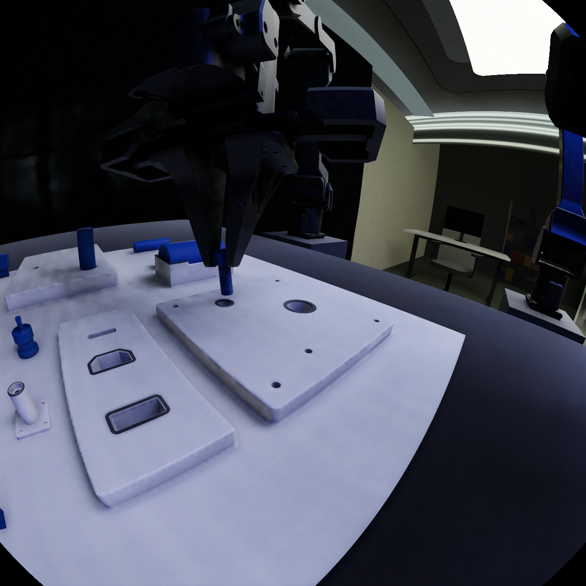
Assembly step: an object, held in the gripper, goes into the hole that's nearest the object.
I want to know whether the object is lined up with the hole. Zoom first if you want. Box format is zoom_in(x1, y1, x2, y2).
zoom_in(170, 230, 270, 330)
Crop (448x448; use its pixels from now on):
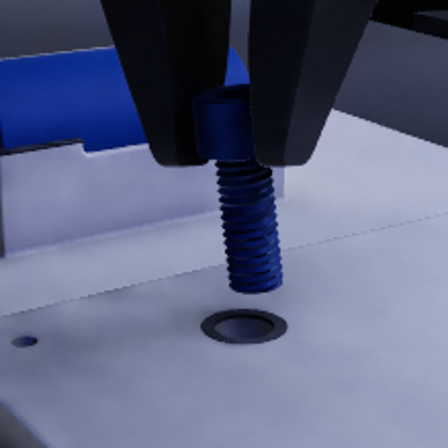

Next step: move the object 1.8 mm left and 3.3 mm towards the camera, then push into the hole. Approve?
No. Tilt the object's rear end 7° right, pivoting on its lower end. Then make that move, and push it straight in.
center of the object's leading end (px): (256, 284)
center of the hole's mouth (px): (244, 326)
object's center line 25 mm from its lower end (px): (238, 117)
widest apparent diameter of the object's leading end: 55 px
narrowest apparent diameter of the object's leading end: 20 px
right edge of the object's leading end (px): (284, 282)
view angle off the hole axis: 66°
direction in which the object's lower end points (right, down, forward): [0.02, 0.93, 0.37]
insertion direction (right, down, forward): [-0.10, 0.93, 0.35]
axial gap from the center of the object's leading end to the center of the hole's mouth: 5.1 mm
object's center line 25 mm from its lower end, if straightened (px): (260, 116)
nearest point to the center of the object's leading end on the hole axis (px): (244, 293)
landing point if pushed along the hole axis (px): (256, 317)
